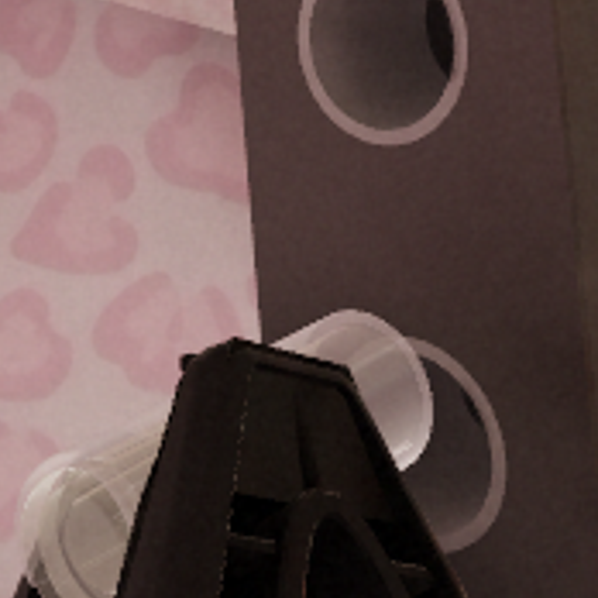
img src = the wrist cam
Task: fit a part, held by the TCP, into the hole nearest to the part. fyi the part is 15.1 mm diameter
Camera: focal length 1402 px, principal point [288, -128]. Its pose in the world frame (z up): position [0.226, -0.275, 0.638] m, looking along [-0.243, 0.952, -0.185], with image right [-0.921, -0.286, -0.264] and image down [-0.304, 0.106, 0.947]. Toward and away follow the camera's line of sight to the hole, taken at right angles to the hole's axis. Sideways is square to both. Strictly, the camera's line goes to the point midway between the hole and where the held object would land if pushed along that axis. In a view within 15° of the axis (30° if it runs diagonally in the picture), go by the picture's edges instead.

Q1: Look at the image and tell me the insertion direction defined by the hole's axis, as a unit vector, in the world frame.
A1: [-0.76, 0.57, -0.31]
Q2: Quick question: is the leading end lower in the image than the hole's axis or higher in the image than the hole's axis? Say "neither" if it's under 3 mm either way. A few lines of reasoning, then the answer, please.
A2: Leading end at [365, 390], hole at [413, 443]
Gap along the axis ≈ 6.0 mm
Pushed straight in, it lands at [401, 372]
Its miss has a component of 68.1 px toward the top of the picture
Scale that way ≈ 10.98 px/mm
Offset = 68.1 / 10.98 = 6.2 mm
Answer: Higher
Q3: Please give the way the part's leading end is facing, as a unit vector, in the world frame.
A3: [-0.75, 0.56, -0.35]
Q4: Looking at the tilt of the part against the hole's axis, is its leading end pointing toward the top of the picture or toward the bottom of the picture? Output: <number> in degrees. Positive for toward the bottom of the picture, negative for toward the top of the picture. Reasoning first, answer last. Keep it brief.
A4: Leading end at [365, 390]
30 mm back along its center line: [142, 518]
If it were straight, that would be at [142, 501]
The difference has a component of 15.1 px toward the bottom of the picture
At about 13.73 px/mm, that's 15.1 / 13.73 = 1.1 mm
Its rear end leans asin(1.1 / 30) = 2° that way, so its leading end points toward the top of the picture
Answer: -2
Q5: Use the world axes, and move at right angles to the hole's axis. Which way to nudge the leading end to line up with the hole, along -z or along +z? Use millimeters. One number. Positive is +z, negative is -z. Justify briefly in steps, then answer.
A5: Move toward the bottom of the picture ≈ 6.2 mm, along [-0.57, -0.37, 0.73]
Move to the far side ≈ 2.4 mm, along [0.30, 0.73, 0.61]
z: 6.2 × 0.73 + 2.4 × 0.61 = 6.0 mm
Answer: +6.0
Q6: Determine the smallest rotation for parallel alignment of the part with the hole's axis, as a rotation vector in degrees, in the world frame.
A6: [1, 2, 0]
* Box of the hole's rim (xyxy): [341, 352, 492, 536]
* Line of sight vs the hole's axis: 39°
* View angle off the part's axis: 41°
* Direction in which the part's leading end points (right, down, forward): [0.62, -0.04, 0.78]
